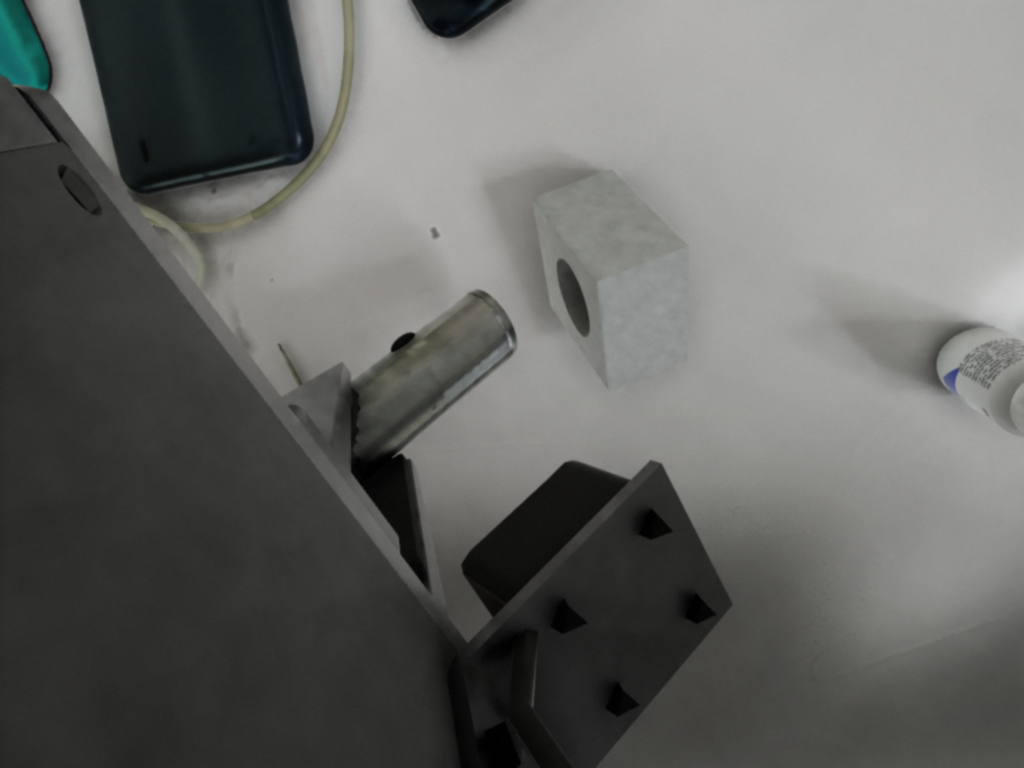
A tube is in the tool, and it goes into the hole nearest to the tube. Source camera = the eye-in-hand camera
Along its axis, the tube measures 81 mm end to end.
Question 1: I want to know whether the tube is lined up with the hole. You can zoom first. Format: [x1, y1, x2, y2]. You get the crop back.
[260, 110, 690, 540]
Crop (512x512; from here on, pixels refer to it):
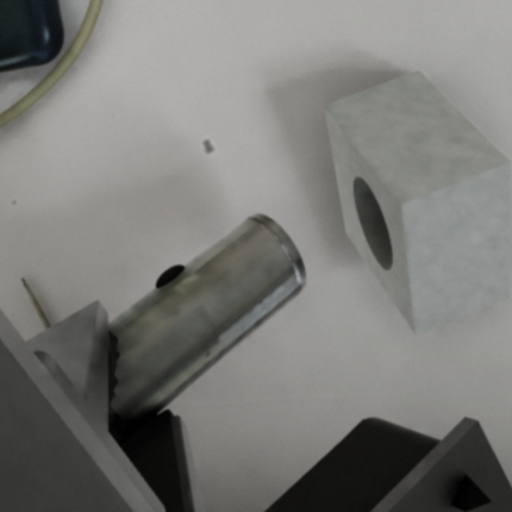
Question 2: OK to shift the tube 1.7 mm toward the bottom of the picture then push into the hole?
No. Tilt the tube's back end 14° toward the top of the picture and 17° away from the viewer, pivoting on its leading end. Then make that move, and push it straight in.
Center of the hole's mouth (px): (372, 224)
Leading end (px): (278, 254)
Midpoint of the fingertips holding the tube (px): (103, 391)
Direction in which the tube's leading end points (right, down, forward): [0.72, -0.58, 0.38]
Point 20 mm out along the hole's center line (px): (295, 255)
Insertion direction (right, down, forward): [0.92, -0.37, 0.13]
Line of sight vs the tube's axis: 66°
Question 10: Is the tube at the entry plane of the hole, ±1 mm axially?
No
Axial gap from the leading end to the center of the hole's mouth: 23.7 mm
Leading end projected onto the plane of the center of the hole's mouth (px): (370, 218)
